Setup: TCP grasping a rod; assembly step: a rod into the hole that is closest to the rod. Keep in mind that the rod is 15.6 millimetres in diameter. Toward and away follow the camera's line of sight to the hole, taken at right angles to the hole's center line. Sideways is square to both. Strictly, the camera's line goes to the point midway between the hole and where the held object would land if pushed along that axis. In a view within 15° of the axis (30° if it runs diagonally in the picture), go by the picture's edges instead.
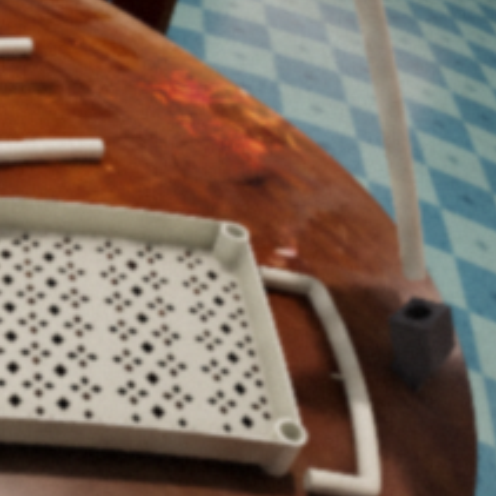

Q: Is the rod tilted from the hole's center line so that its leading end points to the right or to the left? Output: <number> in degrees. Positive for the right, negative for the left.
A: -4

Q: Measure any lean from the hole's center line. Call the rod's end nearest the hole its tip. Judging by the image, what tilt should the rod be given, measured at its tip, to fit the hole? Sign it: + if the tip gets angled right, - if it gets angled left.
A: 4°

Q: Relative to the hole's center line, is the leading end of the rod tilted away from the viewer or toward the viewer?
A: away

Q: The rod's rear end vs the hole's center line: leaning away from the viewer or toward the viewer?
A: toward

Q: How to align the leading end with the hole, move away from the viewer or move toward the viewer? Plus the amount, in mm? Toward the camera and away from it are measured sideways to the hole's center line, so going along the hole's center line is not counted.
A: Unclear from this view: probably between 7 mm toward and 7 mm away. I'd look again from closer, or from another side.
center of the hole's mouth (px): (418, 312)
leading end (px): (414, 274)
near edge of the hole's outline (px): (419, 319)
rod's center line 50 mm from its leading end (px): (406, 207)
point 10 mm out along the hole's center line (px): (416, 299)
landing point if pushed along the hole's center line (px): (421, 314)
